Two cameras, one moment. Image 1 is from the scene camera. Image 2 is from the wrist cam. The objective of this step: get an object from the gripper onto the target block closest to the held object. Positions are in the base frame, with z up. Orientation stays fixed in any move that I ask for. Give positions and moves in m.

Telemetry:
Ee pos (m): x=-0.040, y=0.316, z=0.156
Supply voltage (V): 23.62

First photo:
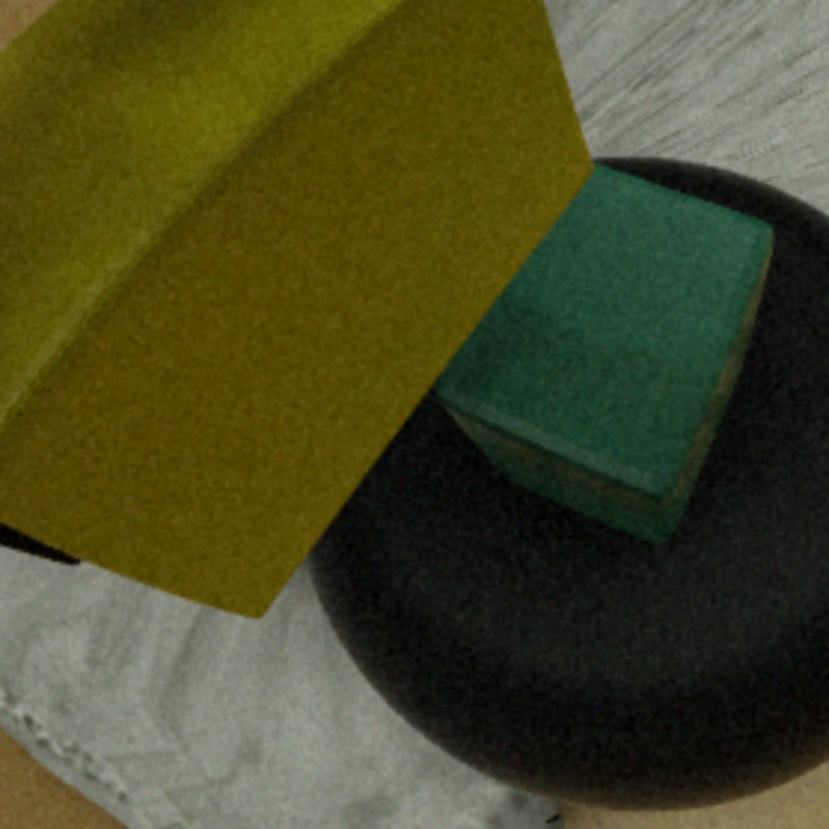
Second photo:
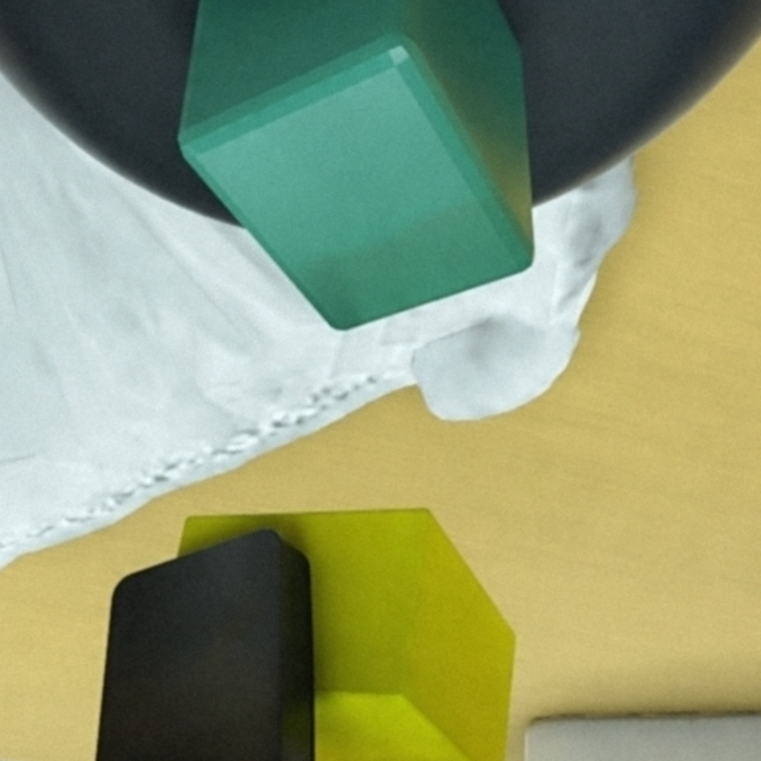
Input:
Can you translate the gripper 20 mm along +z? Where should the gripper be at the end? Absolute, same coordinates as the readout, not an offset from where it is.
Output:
x=-0.040, y=0.316, z=0.176

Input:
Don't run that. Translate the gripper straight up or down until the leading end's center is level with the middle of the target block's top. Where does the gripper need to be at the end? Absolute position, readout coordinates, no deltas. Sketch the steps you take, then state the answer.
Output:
Now at x=-0.040, y=0.316, z=0.156
Move by x=0.000, y=0.000, z=-0.034
x: -0.040 + 0.000 = -0.040
y: 0.316 + 0.000 = 0.316
z: 0.156 - 0.034 = 0.122
So: x=-0.040, y=0.316, z=0.122

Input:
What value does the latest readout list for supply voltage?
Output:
23.62 V
